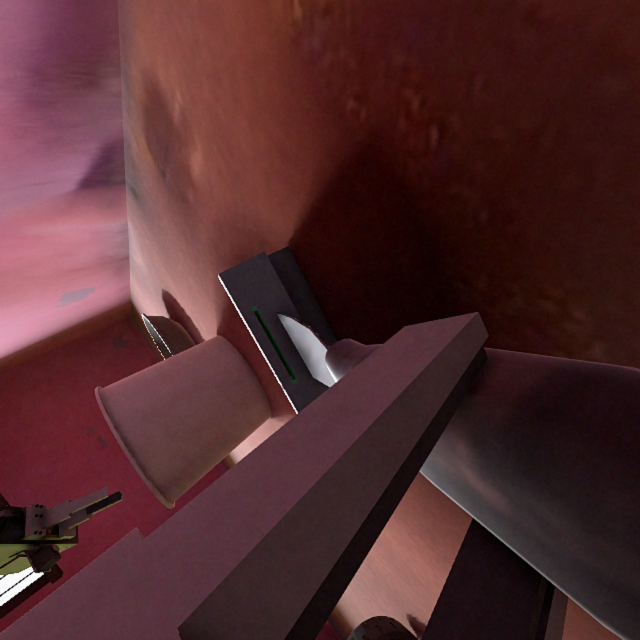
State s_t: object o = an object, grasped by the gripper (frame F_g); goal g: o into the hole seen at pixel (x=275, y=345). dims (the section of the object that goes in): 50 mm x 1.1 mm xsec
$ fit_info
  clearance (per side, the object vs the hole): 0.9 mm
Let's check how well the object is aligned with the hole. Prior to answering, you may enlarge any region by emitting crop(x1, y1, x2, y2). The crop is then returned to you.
crop(210, 270, 350, 410)
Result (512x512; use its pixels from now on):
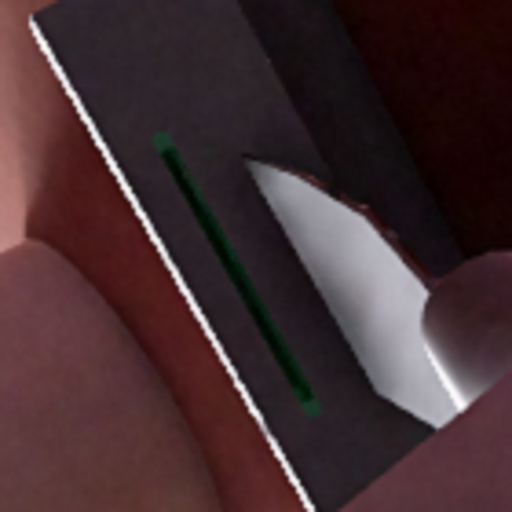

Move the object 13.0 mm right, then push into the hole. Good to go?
Not yet. That move goes the wrong way. Move the object 13.0 mm left. Then guide it straight in.
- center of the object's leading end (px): (313, 275)
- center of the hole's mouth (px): (239, 277)
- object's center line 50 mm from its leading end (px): (391, 312)
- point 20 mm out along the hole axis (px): (257, 291)
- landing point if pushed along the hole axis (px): (312, 274)
